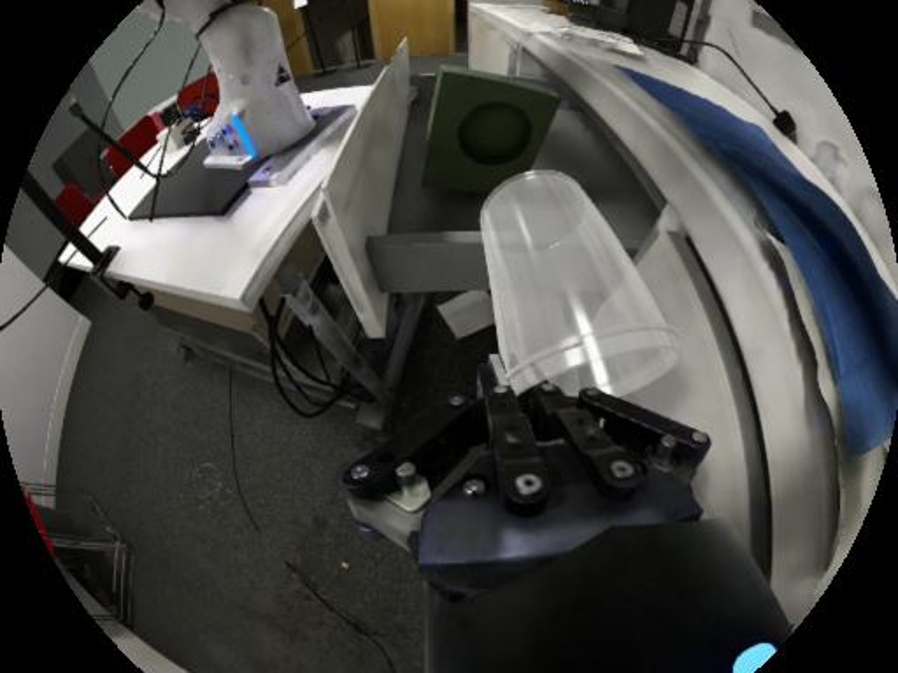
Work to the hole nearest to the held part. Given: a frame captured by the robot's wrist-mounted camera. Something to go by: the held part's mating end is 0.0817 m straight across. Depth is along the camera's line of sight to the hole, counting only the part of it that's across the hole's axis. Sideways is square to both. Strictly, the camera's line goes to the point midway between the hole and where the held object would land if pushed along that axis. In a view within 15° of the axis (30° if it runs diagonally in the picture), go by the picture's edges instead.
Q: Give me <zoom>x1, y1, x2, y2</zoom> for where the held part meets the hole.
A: <zoom>300, 0, 730, 430</zoom>
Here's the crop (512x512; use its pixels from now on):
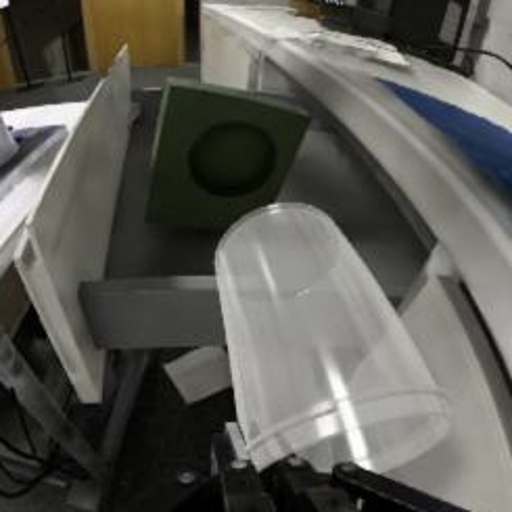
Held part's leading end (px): (278, 255)
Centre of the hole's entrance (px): (233, 160)
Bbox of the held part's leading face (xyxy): [214, 201, 339, 299]
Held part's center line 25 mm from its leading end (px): (291, 284)
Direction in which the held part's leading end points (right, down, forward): [-0.11, -0.88, 0.46]
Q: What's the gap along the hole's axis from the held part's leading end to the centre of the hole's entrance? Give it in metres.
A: Hard to tell at this size: about 0.1510 to 0.1890 m. A closer look would help.
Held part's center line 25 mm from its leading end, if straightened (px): (290, 284)
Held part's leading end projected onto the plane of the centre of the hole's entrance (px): (226, 146)
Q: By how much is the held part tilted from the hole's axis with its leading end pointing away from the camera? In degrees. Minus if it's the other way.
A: 0
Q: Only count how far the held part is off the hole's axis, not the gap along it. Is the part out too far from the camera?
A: No
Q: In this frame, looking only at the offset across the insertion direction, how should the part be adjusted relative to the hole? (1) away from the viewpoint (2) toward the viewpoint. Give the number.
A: 1
